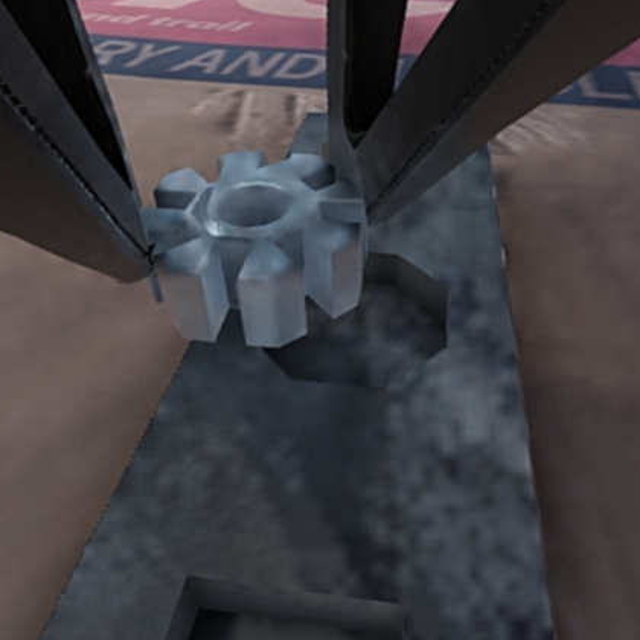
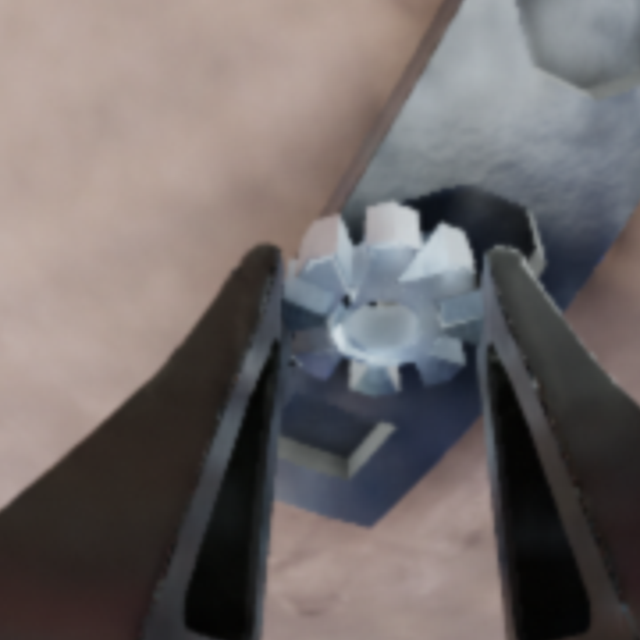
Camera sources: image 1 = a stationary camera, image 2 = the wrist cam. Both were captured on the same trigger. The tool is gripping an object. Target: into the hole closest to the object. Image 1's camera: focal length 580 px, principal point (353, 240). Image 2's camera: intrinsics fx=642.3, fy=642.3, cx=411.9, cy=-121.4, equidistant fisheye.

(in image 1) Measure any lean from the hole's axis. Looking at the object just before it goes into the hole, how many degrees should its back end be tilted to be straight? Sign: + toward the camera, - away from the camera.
-3°

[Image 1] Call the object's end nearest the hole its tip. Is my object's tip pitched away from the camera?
Yes.

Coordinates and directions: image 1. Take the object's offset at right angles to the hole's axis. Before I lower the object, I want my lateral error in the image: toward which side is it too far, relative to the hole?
The left.

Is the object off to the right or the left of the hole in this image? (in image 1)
The left
